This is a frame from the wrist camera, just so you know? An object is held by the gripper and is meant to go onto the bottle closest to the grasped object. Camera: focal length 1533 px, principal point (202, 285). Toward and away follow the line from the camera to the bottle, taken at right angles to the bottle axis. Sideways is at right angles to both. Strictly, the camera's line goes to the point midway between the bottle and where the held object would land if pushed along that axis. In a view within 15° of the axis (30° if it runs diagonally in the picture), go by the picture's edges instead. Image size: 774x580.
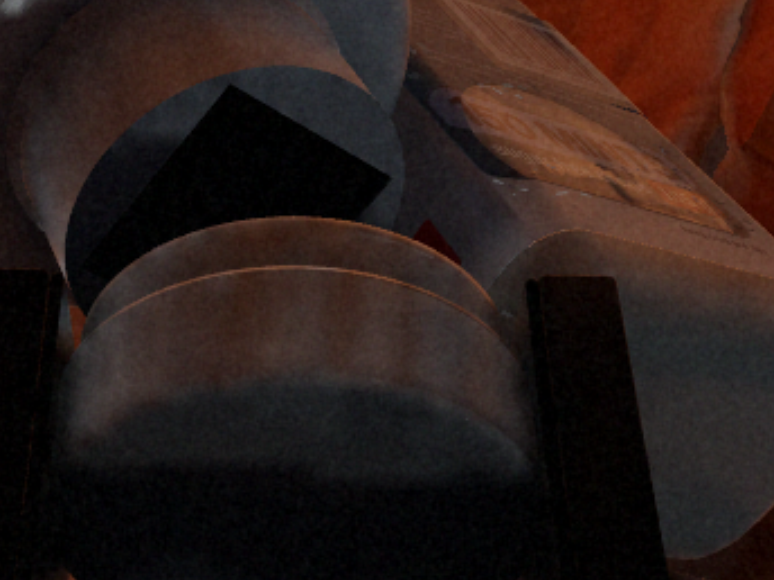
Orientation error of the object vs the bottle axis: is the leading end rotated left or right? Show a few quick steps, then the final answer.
Leading end at (292, 365)
10 mm back along its center line: (292, 461)
If it were straight, that would be at (339, 446)
The difference has a component of 48.4 px left
At about 12.38 px/mm, that's 48.4 / 12.38 = 3.9 mm
Its back end leans asin(3.9 / 10) = 23° that way, so its leading end points right
Final answer: right

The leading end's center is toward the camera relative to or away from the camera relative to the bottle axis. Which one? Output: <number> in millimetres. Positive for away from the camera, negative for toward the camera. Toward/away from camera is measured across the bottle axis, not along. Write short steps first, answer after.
Leading end at (292, 365), bottle at (239, 222)
Gap along the axis ≈ 12.0 mm
Pushed straight on, it lands at (241, 278)
Its miss has a component of 48.7 px away from the camera
Scale that way ≈ 7.97 px/mm
Offset = 48.7 / 7.97 = 6.1 mm
Final answer: +6.1
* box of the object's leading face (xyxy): [79, 217, 507, 485]
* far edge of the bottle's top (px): (301, 328)
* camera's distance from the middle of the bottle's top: 13.5 cm
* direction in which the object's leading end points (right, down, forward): [0.04, -0.75, 0.66]
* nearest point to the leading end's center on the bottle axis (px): (291, 309)
